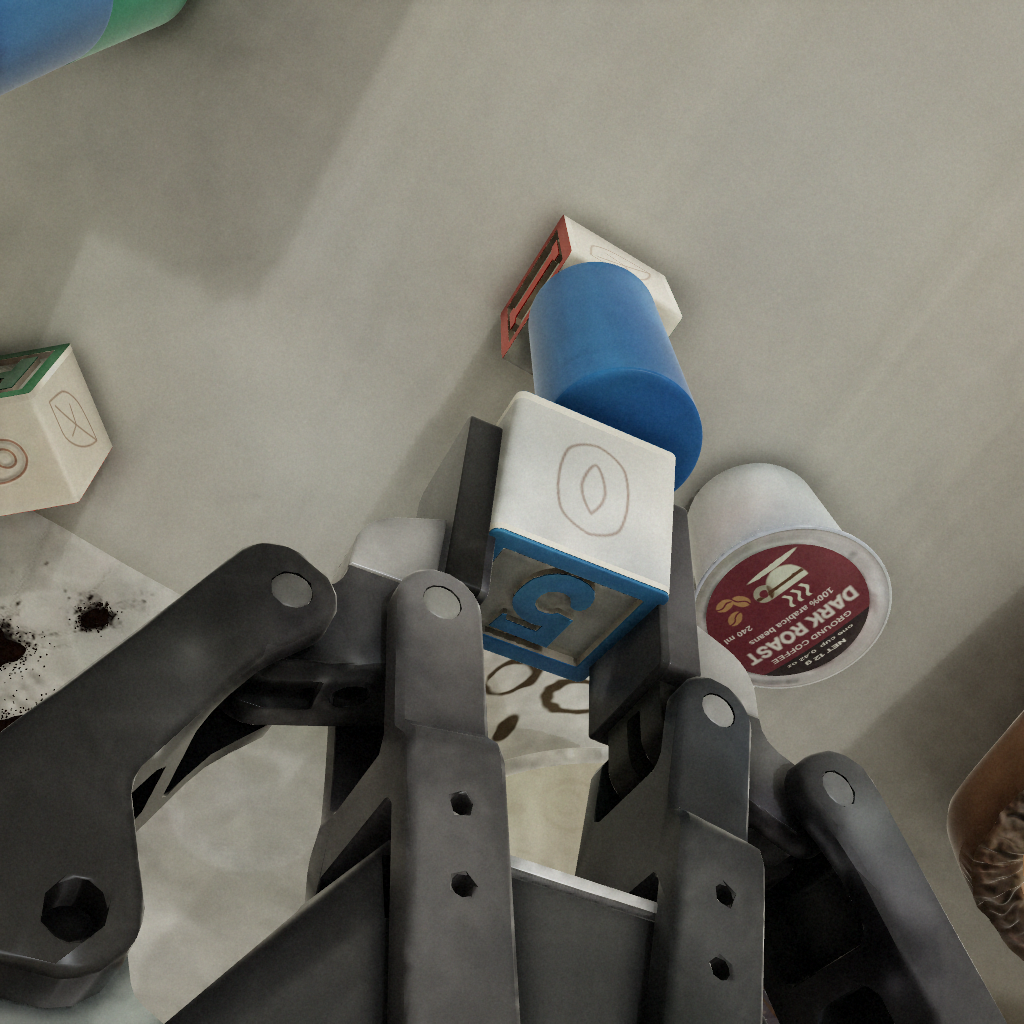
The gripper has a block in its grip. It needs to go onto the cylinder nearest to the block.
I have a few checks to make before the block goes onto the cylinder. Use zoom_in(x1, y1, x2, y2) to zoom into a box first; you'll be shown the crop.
zoom_in(310, 70, 860, 620)
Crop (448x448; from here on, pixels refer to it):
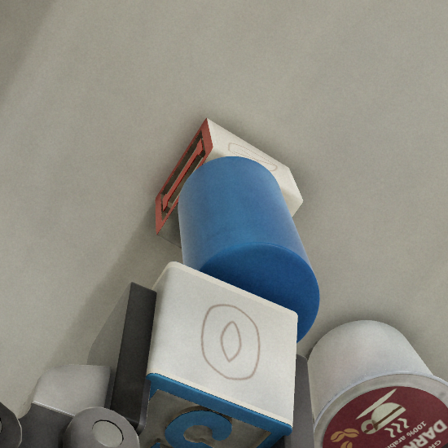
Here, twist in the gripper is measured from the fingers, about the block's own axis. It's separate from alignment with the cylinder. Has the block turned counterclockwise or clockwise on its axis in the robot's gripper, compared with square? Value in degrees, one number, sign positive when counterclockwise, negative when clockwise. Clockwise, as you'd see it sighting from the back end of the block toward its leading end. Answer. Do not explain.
1
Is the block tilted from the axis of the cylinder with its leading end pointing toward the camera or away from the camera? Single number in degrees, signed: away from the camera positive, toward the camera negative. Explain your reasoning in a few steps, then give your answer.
Leading end at (203, 329)
20 mm back along its center line: (193, 404)
If it were straight, that would be at (210, 379)
The difference has a component of 24.5 px away from the camera
At about 4.32 px/mm, that's 24.5 / 4.32 = 5.7 mm
Its back end leans asin(5.7 / 20) = 17° that way, so its leading end points toward the camera
Answer: -17
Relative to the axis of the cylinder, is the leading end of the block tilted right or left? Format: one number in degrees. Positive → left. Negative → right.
-12
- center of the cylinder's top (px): (254, 304)
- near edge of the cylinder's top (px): (244, 243)
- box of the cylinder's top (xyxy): [188, 242, 320, 360]
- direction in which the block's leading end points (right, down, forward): [0.13, -0.75, 0.64]
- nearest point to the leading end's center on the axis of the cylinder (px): (258, 322)
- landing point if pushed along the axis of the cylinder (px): (201, 310)
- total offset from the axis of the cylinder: 11.6 mm
